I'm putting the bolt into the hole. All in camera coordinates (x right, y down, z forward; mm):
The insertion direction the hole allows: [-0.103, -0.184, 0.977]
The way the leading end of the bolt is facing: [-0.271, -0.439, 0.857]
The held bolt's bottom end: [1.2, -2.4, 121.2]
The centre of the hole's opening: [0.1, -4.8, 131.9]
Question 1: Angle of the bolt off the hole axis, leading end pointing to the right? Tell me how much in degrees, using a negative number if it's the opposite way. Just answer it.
-10

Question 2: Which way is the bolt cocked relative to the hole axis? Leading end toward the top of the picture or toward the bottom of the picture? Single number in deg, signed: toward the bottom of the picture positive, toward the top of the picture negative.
-16

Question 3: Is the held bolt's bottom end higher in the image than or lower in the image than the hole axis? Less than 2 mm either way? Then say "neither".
neither

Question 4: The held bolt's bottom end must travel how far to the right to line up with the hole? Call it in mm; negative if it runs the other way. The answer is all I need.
0.1
